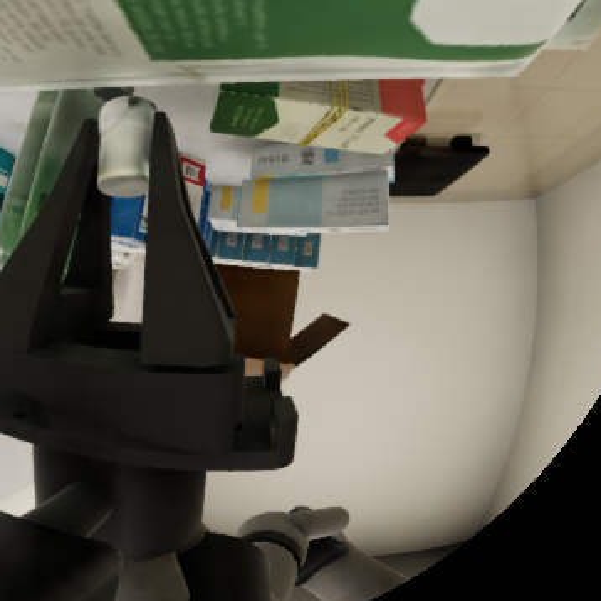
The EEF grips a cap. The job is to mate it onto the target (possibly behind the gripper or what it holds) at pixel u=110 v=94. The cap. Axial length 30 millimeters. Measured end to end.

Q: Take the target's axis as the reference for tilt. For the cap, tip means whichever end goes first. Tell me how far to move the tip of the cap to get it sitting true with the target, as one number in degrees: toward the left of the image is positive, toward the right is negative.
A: -6°
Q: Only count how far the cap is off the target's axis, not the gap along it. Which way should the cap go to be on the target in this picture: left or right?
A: left
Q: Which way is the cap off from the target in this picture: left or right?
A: right
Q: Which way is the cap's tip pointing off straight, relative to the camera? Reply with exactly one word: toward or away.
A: away
